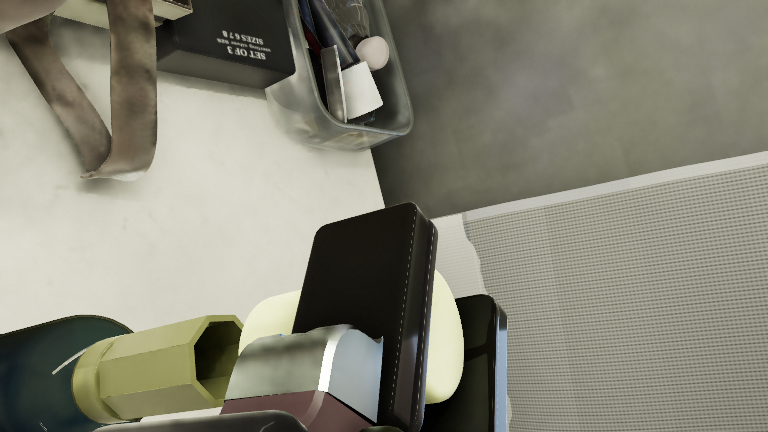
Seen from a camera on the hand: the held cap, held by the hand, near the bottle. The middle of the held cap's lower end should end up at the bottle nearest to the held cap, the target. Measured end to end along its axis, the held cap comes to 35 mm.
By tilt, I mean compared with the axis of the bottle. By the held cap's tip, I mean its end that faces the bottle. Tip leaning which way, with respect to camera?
Toward the camera.
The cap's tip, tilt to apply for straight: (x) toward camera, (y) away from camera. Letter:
y
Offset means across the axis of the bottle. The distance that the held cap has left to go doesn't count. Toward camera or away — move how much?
2.4 mm away from the camera.
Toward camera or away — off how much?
2.4 mm toward the camera.
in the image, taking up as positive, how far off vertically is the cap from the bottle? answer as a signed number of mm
-1.6 mm
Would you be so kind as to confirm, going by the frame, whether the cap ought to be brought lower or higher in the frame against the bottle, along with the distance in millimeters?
Higher, 1.6 mm
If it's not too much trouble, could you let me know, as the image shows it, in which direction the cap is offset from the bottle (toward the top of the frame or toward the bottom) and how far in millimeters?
Toward the bottom of the frame, 1.6 mm
